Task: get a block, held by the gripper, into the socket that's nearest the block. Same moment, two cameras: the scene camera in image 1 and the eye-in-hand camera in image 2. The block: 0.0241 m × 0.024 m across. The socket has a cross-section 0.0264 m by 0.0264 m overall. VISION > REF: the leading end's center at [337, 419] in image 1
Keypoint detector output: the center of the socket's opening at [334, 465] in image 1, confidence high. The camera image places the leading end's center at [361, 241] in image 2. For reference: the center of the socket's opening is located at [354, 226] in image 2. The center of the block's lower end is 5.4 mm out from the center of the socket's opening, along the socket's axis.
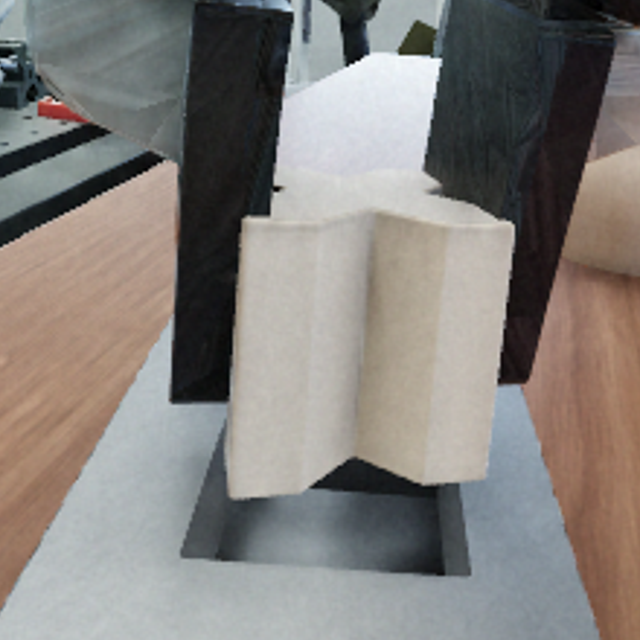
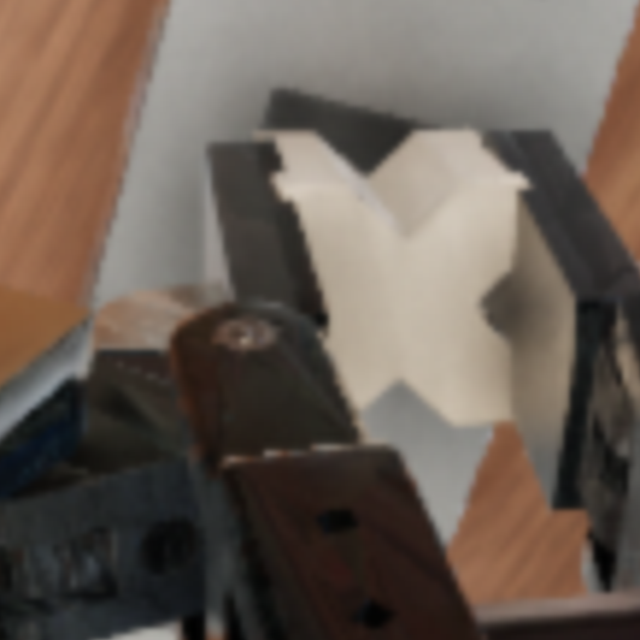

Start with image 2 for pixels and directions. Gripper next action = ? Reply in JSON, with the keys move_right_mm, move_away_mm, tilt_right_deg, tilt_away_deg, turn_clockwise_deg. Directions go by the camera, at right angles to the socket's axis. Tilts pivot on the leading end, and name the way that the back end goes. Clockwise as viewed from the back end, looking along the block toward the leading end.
{"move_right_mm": -0.3, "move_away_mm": 0.3, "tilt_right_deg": -5, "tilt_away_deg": 5, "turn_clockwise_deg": 15}

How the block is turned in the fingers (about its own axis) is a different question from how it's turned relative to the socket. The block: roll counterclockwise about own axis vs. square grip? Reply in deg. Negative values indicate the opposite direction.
-1
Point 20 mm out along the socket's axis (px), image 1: [343, 296]
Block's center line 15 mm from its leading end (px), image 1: [348, 284]
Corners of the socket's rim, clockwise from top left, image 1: [236, 384], [447, 399], [473, 581], [177, 557]
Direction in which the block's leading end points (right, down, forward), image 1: [-0.08, 0.98, 0.16]
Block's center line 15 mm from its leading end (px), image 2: [385, 280]
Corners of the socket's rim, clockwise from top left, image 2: [271, 84], [503, 143], [431, 359], [207, 306]
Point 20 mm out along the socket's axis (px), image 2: [373, 298]
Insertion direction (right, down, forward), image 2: [0.05, -0.24, 0.97]
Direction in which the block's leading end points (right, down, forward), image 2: [0.00, -0.13, 0.99]
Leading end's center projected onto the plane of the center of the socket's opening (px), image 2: [356, 223]
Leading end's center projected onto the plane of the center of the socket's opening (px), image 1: [335, 462]
